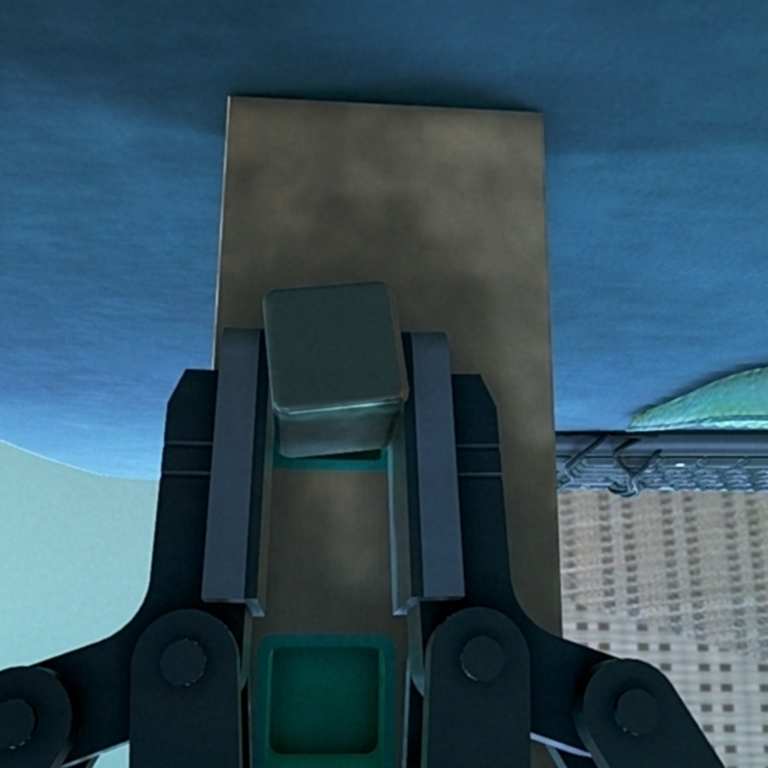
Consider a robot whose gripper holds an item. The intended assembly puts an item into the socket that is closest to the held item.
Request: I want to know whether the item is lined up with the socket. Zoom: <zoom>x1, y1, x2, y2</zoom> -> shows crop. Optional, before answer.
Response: <zoom>210, 280, 450, 520</zoom>
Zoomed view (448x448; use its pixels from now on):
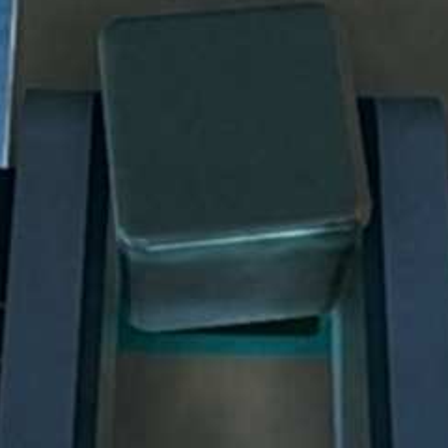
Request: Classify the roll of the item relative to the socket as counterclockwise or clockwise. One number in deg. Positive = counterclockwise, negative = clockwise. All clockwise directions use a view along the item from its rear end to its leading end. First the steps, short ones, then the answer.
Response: Across its leading end, its midline runs from (117, 234) to (329, 214)
Matched to the socket, that would run from (117, 221) to (330, 227)
So it's rolled about 8° counterclockwise
=> 8
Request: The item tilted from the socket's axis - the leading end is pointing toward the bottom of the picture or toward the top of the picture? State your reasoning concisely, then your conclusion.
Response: Leading end at (224, 224)
20 mm back along its center line: (232, 133)
If it were straight, that would be at (227, 165)
The difference has a component of 32.9 px toward the top of the picture
At about 13.34 px/mm, that's 32.9 / 13.34 = 2.5 mm
Its rear end leans asin(2.5 / 20) = 7° that way, so its leading end points toward the bottom of the picture
=> down
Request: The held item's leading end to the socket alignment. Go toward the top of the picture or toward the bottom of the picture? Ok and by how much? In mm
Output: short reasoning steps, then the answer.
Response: Leading end at (224, 224), socket at (230, 234)
Gap along the axis ≈ 14.7 mm
Pushed straight in, it lands at (222, 257)
Its miss has a component of 22.8 px toward the bottom of the picture
Scale that way ≈ 10.42 px/mm
Offset = 22.8 / 10.42 = 2.2 mm
=> 2.2 mm up
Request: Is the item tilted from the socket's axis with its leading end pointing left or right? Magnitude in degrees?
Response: 1 degree left
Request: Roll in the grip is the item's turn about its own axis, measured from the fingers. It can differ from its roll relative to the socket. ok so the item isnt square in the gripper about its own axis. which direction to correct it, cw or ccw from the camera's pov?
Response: cw
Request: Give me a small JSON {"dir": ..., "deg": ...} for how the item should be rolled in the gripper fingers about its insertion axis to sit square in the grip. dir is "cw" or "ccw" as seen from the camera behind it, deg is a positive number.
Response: {"dir": "cw", "deg": 7}
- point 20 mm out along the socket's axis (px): (234, 184)
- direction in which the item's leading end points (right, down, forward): [-0.09, 0.35, 0.93]
